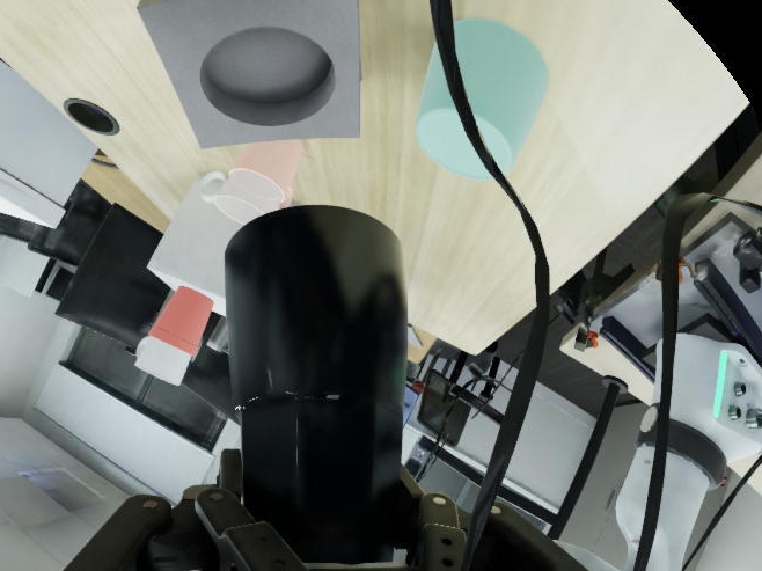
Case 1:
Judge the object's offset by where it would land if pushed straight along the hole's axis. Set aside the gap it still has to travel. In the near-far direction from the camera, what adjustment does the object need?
Move it nearer the camera.

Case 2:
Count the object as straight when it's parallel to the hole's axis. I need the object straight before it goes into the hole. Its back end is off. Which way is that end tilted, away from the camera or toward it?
Toward the camera.

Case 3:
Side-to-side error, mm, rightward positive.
20.2 mm
